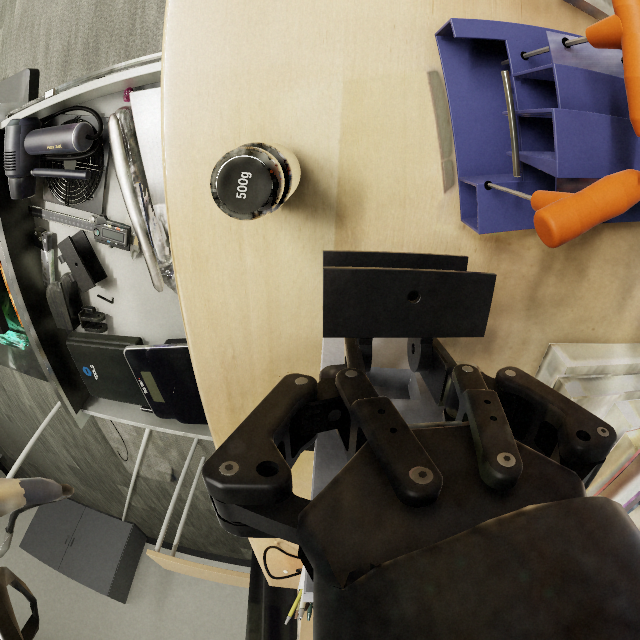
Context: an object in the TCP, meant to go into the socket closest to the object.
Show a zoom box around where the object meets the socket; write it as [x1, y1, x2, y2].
[290, 220, 540, 470]
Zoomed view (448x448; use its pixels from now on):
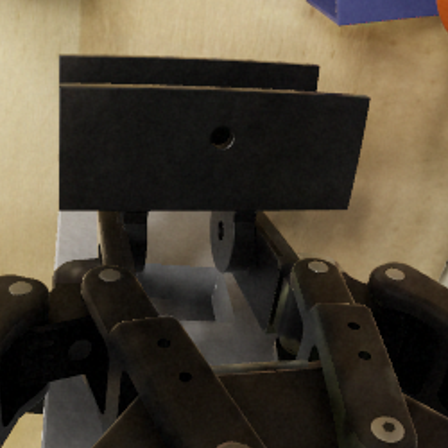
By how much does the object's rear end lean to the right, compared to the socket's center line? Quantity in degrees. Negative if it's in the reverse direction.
-5
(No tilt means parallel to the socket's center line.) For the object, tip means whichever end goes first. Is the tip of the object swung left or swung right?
It's swung right.
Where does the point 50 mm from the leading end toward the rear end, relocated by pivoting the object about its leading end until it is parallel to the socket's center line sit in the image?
(211, 110)
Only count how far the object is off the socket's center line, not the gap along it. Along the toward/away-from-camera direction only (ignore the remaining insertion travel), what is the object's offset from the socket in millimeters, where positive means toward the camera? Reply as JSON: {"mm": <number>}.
{"mm": 2}
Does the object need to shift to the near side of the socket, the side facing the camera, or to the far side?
far
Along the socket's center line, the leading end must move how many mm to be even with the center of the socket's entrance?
11 mm
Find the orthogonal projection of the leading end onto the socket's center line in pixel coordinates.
(178, 262)
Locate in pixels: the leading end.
(176, 267)
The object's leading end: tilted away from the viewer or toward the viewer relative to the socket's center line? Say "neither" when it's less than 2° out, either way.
Toward
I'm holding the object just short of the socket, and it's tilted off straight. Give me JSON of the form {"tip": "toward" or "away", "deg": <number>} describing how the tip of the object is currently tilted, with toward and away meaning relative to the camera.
{"tip": "toward", "deg": 5}
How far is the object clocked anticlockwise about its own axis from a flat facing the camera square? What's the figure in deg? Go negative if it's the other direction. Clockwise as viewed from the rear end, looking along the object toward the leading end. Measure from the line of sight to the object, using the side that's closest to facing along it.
14
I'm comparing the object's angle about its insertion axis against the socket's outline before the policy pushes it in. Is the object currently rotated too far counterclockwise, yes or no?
Yes.
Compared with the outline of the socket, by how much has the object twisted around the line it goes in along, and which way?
Anticlockwise, 2°.
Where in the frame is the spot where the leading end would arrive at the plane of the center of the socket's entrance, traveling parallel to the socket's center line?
(169, 295)
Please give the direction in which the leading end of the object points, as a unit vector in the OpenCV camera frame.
[0.00, 0.91, 0.42]
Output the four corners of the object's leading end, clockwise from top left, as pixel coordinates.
(113, 256), (230, 255), (240, 277), (117, 279)
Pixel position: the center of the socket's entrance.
(171, 290)
